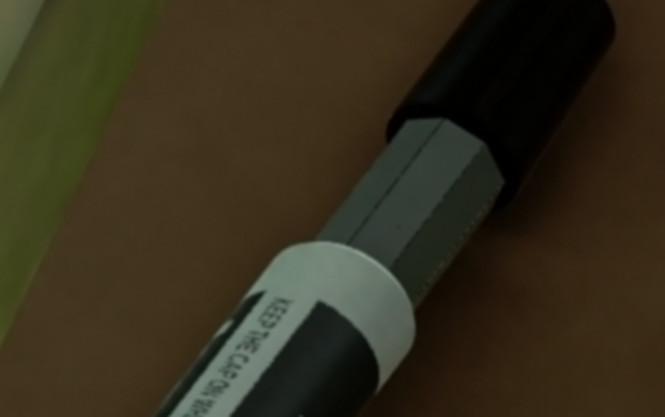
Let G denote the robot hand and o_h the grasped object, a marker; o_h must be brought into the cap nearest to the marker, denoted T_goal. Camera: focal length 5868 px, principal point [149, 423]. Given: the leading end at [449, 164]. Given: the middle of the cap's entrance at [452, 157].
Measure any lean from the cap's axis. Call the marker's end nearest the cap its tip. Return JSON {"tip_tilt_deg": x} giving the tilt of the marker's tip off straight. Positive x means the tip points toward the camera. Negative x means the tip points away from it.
{"tip_tilt_deg": -5}

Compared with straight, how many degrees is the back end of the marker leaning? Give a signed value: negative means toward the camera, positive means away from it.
-5°

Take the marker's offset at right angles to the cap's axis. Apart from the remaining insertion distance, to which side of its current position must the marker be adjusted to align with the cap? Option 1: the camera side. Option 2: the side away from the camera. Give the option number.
2

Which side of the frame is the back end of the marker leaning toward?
Left
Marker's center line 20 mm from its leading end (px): [362, 277]
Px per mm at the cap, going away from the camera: 5.2
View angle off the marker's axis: 50°
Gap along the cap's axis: 4.2 mm
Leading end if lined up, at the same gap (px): [435, 183]
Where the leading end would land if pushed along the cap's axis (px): [467, 138]
